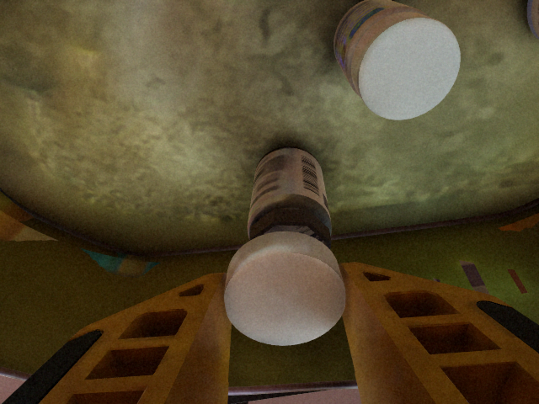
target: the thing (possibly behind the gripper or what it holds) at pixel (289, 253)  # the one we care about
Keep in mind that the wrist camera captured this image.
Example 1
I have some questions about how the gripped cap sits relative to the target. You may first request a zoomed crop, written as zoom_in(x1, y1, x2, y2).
zoom_in(190, 180, 360, 350)
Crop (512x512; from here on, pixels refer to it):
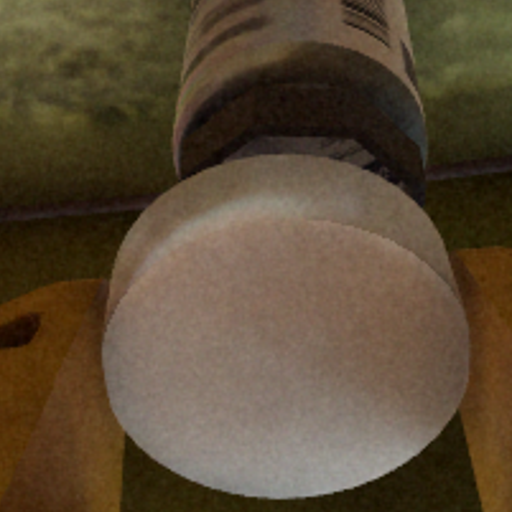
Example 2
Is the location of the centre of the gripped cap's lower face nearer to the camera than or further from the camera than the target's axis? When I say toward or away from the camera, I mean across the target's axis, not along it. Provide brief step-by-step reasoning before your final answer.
Leading end at [280, 294], target at [299, 219]
Gap along the axis ≈ 11.4 mm
Pushed straight on, it lands at [281, 214]
Its miss has a component of 5.4 px nearer to the camera
Scale that way ≈ 6.83 px/mm
Offset = 5.4 / 6.83 = 0.8 mm
Answer: nearer
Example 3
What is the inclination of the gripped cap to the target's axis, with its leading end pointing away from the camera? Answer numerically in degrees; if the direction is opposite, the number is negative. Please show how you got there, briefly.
Leading end at [280, 294]
10 mm back along its center line: [286, 368]
If it were straight, that would be at [280, 378]
The difference has a component of 9.7 px nearer to the camera
At about 7.2 px/mm, that's 9.7 / 7.2 = 1.3 mm
Its tail end leans asin(1.3 / 10) = 7° that way, so its leading end points further from the camera
Answer: 7
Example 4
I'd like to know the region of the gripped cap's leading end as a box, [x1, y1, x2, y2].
[112, 151, 450, 417]
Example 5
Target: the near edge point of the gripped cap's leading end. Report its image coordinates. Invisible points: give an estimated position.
[278, 151]
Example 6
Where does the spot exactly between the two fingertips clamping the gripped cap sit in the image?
[282, 308]
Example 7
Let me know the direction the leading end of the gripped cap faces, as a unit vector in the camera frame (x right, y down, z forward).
[-0.01, -0.46, 0.89]
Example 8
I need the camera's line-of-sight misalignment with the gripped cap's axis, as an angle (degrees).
40
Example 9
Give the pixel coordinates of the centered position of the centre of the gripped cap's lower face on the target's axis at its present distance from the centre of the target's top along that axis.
[301, 300]
